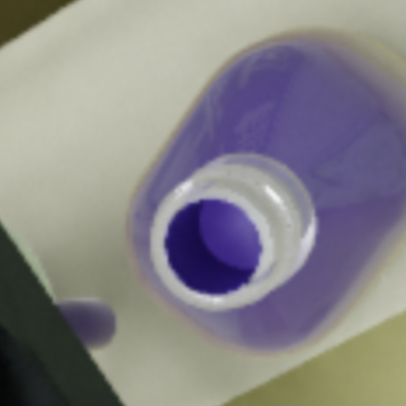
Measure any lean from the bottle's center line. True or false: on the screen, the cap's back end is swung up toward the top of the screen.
True

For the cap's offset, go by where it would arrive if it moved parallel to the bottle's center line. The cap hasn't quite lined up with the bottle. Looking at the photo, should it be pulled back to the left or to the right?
It should be pulled back to the left.

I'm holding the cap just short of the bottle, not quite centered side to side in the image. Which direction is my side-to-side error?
Rightward.

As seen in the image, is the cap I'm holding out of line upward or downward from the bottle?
upward

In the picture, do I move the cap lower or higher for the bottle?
Move it lower in the picture.
